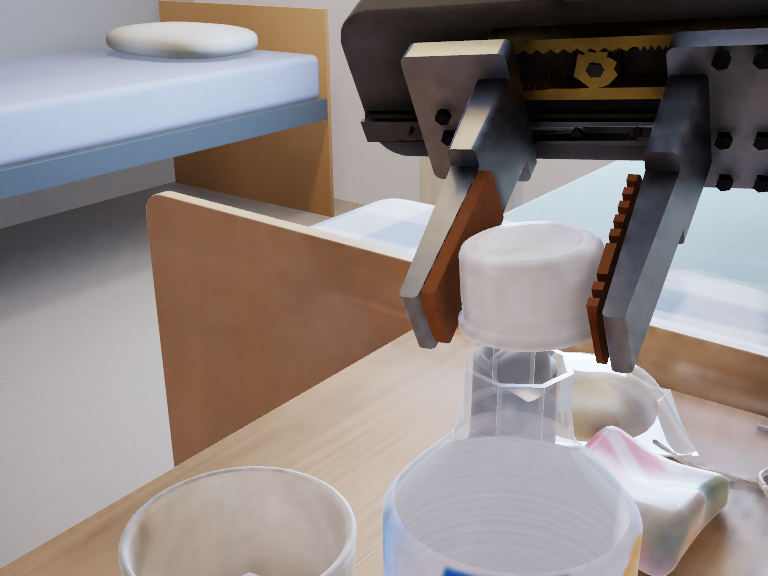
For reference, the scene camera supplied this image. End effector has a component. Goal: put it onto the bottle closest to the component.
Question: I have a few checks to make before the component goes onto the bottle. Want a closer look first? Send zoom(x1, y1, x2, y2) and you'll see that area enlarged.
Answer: zoom(380, 210, 690, 520)
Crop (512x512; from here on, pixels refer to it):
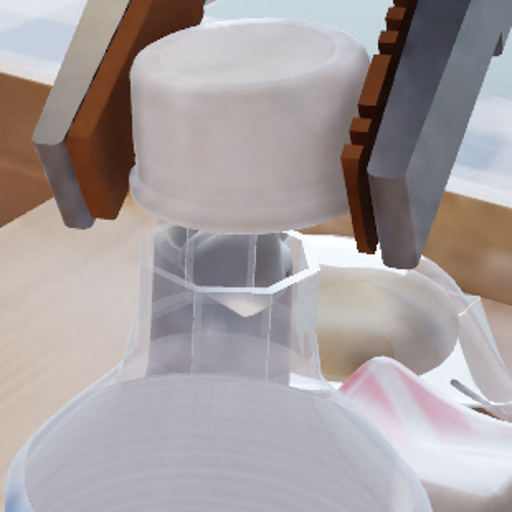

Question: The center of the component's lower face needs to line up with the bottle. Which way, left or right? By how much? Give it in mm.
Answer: left, 3 mm

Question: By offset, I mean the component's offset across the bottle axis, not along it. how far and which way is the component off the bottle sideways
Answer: 3 mm right

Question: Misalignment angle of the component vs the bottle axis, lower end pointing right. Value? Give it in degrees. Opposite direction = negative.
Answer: 6

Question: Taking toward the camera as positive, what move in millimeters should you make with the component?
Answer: -10 mm

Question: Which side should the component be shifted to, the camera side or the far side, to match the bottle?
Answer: The far side, 10 mm.

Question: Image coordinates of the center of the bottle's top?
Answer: [228, 251]

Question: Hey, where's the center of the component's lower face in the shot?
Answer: [255, 182]

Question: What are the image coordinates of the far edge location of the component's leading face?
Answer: [256, 135]

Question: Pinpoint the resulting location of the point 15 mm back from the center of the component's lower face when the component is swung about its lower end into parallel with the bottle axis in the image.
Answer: [261, 66]

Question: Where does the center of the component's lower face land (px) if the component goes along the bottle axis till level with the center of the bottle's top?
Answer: [249, 287]

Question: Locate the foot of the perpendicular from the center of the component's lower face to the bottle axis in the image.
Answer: [233, 150]

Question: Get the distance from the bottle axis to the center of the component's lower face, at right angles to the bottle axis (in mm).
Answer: 10 mm
